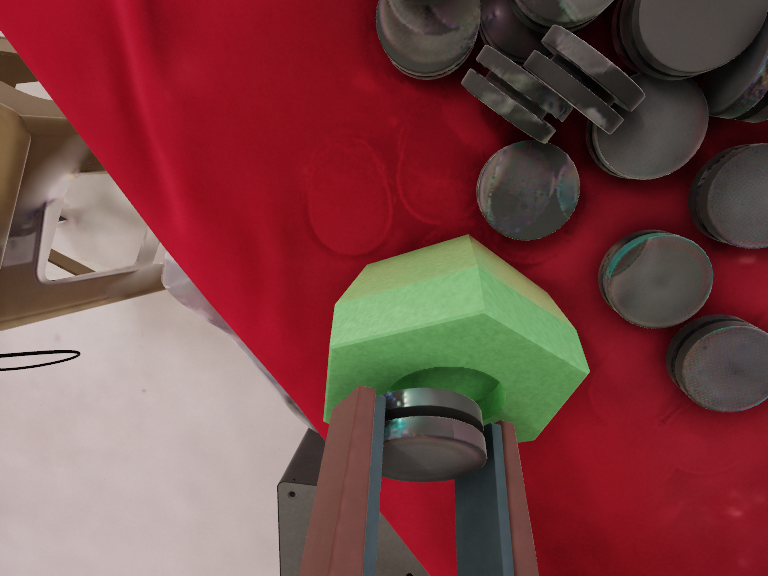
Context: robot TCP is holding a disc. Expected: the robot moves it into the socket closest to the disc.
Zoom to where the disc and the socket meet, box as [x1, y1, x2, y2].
[300, 260, 580, 540]
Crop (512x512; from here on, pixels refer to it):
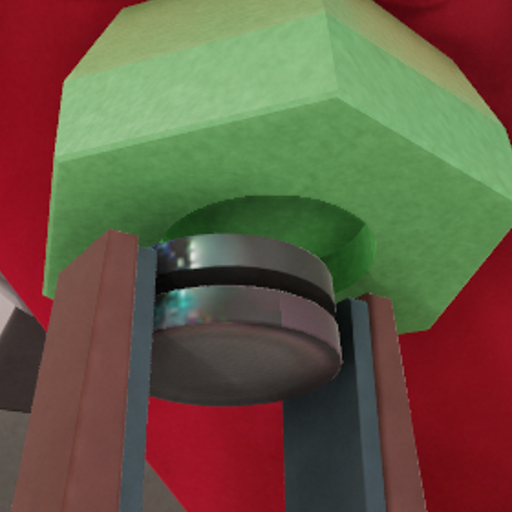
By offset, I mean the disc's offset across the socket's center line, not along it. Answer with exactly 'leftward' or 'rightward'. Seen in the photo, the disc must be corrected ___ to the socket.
rightward
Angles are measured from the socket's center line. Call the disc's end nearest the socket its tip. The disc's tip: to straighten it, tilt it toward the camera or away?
Away, by 3.3°.
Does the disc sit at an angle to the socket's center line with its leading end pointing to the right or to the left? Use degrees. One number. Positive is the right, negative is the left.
0.0
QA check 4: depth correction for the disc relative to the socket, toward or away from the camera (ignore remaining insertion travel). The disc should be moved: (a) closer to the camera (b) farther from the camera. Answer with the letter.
b
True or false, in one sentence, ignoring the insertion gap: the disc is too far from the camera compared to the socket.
False, it is not too far from the camera.
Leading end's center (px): (222, 284)
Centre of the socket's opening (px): (265, 256)
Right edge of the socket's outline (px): (376, 252)
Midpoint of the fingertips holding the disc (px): (224, 299)
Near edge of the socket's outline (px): (264, 194)
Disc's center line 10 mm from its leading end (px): (224, 349)
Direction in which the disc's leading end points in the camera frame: [0.02, -0.76, 0.65]
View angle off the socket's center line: 59.8°
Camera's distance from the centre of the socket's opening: 14.5 cm
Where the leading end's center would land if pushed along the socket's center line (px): (220, 238)
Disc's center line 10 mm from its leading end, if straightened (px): (224, 347)
